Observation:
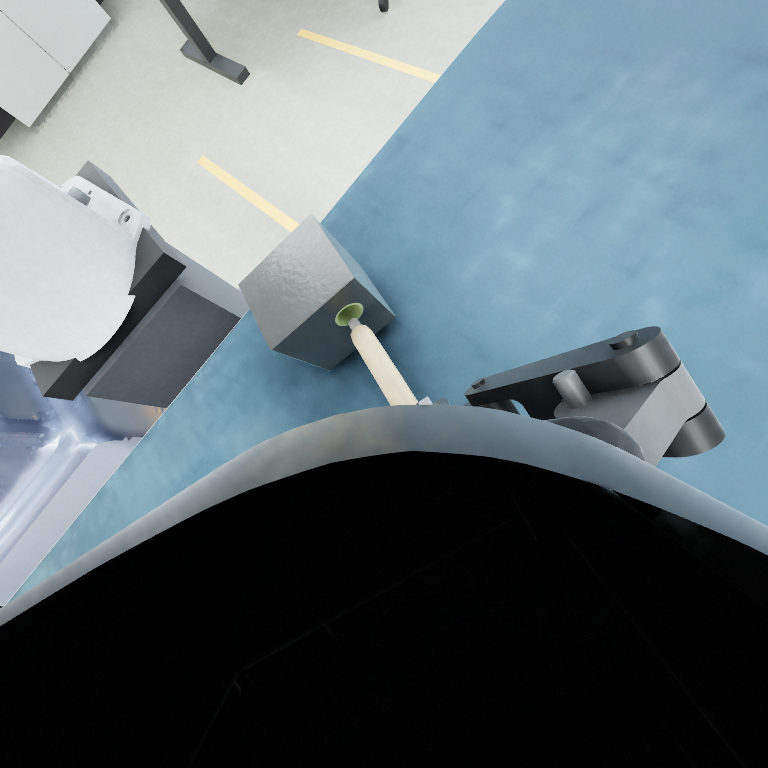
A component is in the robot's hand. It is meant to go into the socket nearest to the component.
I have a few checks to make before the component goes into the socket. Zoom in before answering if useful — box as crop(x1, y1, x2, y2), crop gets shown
crop(310, 280, 430, 400)
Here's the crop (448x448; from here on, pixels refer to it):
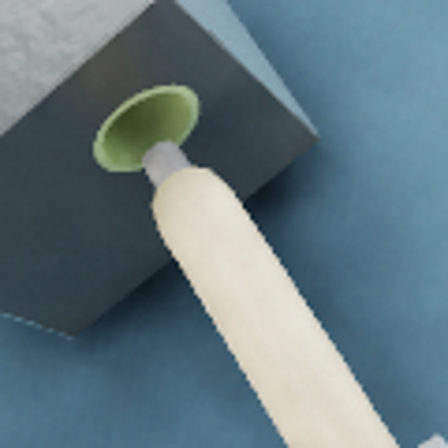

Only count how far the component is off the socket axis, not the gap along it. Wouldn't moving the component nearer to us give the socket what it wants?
Yes

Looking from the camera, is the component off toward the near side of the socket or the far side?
Far side

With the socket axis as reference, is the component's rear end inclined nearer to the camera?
no

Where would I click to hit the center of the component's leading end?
[156, 150]

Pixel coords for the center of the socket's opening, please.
[147, 130]

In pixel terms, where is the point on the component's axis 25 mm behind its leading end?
[237, 279]

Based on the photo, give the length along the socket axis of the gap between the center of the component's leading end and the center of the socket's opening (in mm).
2.7

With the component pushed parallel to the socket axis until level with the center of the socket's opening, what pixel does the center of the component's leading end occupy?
[148, 137]
